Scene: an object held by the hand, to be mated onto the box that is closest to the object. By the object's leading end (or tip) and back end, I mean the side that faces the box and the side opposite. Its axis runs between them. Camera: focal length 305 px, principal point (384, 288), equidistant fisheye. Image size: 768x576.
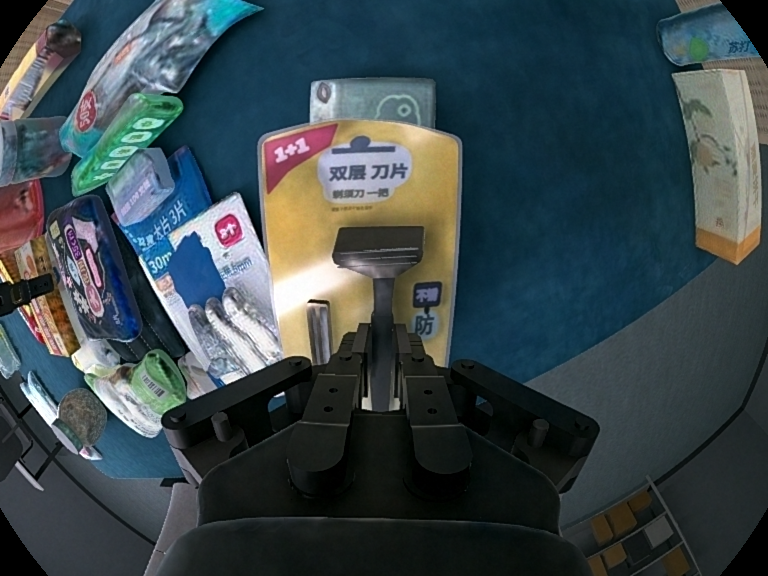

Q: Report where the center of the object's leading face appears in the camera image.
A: (362, 310)

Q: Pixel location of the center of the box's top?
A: (366, 293)

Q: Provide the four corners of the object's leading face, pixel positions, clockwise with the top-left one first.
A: (257, 126), (467, 121), (438, 431), (297, 429)

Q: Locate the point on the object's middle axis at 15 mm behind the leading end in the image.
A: (360, 323)

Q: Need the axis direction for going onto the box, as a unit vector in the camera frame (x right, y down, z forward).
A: [-0.01, -0.38, 0.92]

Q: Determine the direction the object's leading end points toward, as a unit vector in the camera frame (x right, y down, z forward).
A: [0.00, -0.38, 0.93]

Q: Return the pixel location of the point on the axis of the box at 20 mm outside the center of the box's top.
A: (365, 306)

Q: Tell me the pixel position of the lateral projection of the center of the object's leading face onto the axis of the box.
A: (363, 324)

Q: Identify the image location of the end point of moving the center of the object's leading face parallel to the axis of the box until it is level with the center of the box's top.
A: (366, 281)

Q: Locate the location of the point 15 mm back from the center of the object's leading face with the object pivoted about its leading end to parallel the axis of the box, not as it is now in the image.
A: (361, 324)

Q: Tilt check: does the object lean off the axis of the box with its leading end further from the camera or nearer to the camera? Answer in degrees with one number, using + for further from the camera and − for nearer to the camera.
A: 0

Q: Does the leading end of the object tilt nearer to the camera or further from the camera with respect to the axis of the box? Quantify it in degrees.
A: 0°

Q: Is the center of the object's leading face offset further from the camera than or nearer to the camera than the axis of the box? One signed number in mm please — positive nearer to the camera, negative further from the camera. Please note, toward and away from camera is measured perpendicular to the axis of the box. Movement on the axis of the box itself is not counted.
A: 8

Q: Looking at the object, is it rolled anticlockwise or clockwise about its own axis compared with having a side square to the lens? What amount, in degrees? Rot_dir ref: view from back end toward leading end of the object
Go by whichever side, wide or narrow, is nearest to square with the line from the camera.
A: Anticlockwise, 9°

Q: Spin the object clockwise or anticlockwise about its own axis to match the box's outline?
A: Clockwise

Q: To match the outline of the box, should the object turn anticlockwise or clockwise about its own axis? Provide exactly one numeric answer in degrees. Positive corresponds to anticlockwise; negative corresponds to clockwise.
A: -2
